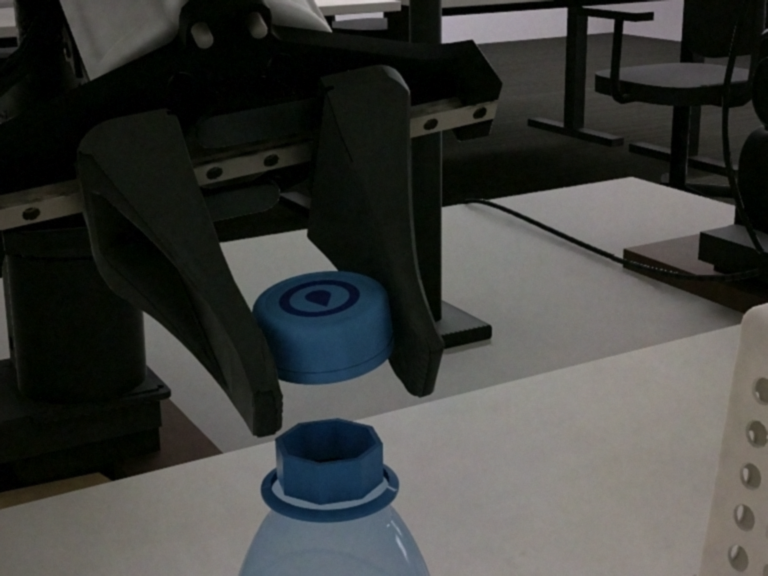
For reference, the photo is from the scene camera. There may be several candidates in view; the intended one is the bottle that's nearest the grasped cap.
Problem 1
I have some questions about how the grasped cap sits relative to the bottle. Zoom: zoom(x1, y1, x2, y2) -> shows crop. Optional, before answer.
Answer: zoom(160, 250, 460, 550)
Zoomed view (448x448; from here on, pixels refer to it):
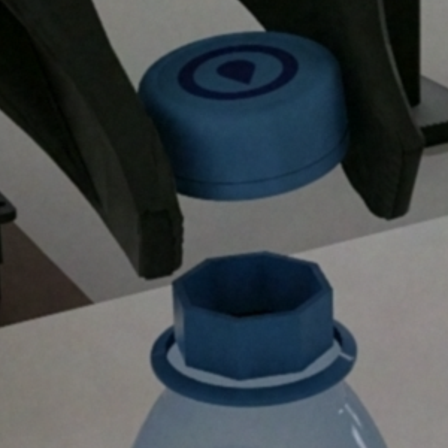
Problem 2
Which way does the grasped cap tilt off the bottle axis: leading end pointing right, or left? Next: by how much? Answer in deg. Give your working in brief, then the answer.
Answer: Leading end at (247, 149)
10 mm back along its center line: (240, 91)
If it were straight, that would be at (245, 87)
The difference has a component of 5.2 px left
At about 6.65 px/mm, that's 5.2 / 6.65 = 0.8 mm
Its top leans asin(0.8 / 10) = 5° that way, so its leading end points right
So: right, 5°
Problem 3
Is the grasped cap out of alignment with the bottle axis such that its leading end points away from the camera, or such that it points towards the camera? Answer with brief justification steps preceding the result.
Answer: If it were straight, the grasped cap would be seen about 69° from end-on
It's seen about 61° from end-on
Its top leans 69 - 61 = 8° towards the camera, so its leading end points away from the camera
So: away
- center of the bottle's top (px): (252, 285)
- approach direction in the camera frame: [0.02, 0.95, 0.31]
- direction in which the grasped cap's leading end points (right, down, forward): [0.09, 0.90, 0.44]
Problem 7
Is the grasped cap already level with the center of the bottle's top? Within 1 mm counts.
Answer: no
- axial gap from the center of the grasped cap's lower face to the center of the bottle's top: 22.7 mm
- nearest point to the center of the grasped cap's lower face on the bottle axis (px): (247, 150)
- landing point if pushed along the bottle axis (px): (252, 284)
